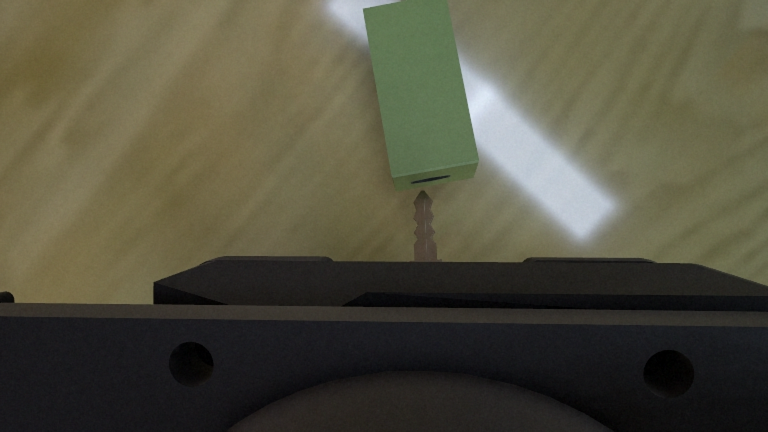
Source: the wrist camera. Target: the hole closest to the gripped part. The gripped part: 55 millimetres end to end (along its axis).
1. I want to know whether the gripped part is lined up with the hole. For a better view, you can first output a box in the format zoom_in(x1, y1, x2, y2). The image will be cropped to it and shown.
zoom_in(340, 130, 480, 270)
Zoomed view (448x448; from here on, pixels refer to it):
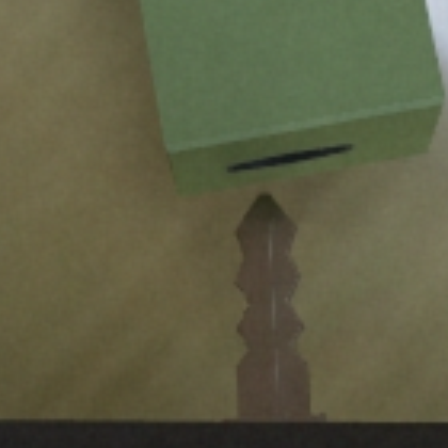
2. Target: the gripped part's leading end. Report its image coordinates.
[264, 195]
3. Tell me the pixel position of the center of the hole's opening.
[289, 158]
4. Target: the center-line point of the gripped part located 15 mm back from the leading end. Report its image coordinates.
[272, 379]
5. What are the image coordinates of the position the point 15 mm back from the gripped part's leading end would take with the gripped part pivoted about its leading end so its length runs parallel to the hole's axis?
[297, 380]
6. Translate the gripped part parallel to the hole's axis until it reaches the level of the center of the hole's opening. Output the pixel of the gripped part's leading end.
[258, 163]
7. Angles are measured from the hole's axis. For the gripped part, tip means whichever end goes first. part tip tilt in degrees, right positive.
7
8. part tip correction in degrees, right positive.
-7
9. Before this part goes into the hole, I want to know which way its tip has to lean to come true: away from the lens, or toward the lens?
Toward the lens
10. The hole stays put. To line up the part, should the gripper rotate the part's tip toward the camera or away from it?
Rotate the tip 7° toward the camera.
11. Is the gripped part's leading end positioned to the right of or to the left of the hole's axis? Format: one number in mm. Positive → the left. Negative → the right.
2.5
